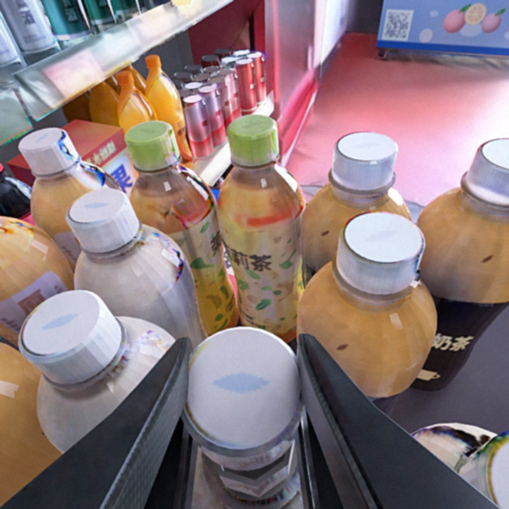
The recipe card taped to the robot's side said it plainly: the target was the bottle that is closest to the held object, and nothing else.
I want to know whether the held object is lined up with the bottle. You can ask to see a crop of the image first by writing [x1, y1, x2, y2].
[130, 299, 340, 509]
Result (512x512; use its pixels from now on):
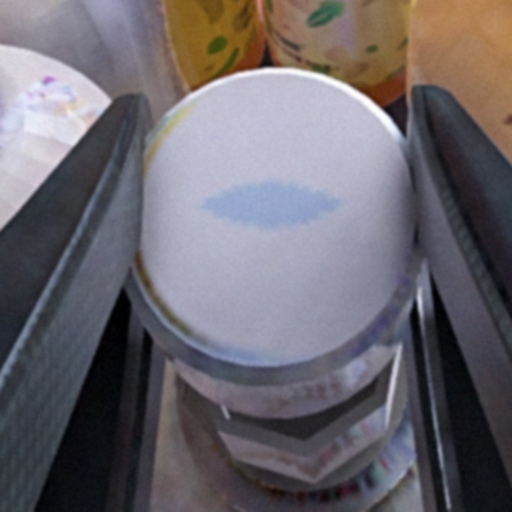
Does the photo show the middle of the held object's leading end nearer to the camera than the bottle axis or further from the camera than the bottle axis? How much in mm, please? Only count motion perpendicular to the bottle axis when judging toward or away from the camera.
Further, 5.1 mm
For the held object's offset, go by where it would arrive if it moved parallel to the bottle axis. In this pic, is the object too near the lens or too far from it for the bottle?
Too far
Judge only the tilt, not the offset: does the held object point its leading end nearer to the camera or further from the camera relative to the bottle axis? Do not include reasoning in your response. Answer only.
Further
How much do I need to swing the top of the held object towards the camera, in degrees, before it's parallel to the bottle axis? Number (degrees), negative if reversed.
-4.7
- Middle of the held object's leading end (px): (281,261)
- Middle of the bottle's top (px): (294,325)
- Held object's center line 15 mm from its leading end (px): (272,216)
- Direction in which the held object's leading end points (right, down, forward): [0.04, 0.63, 0.78]
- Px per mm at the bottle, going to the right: 8.9
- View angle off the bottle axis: 17.4°
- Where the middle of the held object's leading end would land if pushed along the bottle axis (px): (285,280)
